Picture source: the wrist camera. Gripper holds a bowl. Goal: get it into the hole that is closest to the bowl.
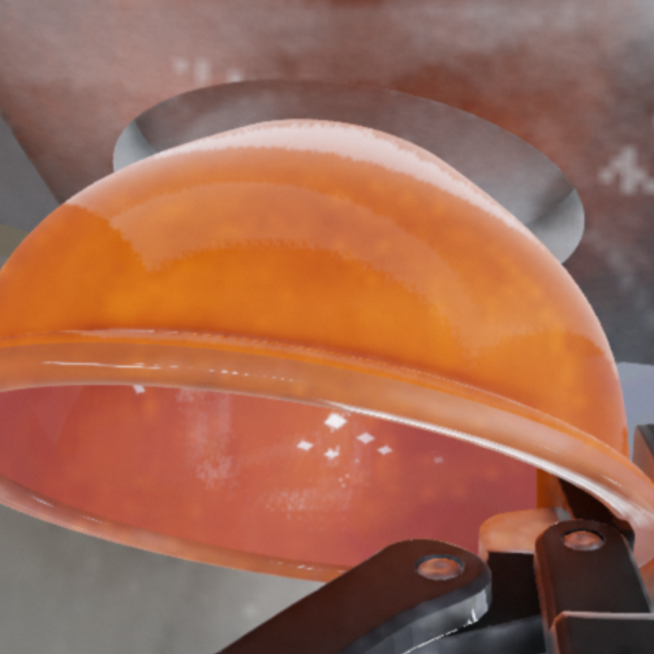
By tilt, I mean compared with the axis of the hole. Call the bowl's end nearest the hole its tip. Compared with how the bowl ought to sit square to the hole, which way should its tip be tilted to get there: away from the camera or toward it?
Toward it
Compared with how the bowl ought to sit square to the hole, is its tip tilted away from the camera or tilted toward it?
Away from the camera
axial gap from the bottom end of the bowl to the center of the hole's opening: 1.9 mm
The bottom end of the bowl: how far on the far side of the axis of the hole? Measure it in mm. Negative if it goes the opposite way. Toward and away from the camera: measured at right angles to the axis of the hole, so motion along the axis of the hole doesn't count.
-6.9
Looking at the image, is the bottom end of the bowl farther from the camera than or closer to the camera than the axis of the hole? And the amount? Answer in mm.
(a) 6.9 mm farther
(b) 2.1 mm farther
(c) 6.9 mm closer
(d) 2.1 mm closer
c
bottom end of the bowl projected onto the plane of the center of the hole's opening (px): (339, 193)
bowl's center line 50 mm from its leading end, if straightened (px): (294, 500)
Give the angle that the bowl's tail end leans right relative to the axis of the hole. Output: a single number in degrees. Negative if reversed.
-1
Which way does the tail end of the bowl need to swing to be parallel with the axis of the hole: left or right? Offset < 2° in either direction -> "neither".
neither
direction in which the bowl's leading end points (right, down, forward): [0.13, -0.93, 0.35]
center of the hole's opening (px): (348, 213)
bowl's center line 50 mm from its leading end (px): (288, 494)
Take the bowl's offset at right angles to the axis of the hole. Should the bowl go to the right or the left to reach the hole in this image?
The right
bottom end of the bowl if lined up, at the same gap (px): (347, 223)
